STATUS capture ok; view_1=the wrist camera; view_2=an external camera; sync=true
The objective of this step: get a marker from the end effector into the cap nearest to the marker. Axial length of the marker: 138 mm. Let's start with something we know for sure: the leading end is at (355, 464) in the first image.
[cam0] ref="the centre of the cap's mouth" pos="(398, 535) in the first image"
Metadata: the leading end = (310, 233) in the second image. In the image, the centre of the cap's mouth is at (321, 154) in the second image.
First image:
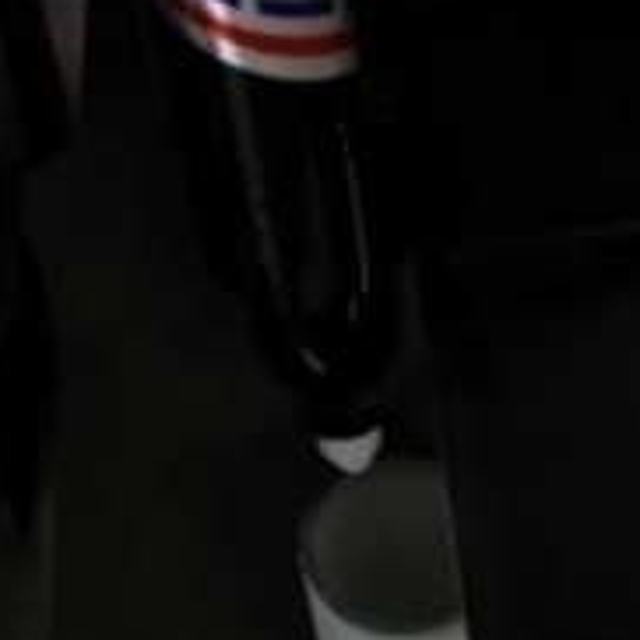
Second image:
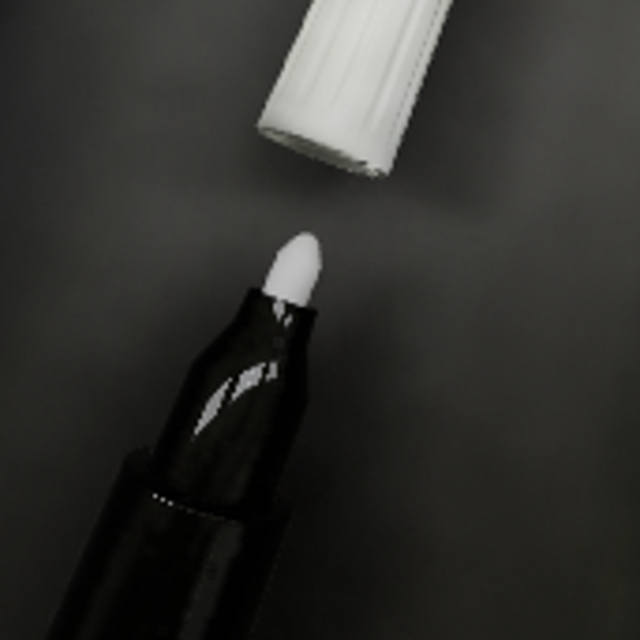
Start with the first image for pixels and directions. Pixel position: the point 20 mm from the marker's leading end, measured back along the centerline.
(308, 229)
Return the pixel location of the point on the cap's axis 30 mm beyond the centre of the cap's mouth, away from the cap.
(330, 184)
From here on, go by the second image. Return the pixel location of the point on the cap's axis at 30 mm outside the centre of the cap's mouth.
(183, 495)
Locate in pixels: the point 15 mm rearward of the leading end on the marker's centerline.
(242, 403)
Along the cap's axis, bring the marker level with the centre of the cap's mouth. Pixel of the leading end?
(339, 160)
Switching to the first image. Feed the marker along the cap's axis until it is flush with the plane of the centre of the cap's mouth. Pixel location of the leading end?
(370, 543)
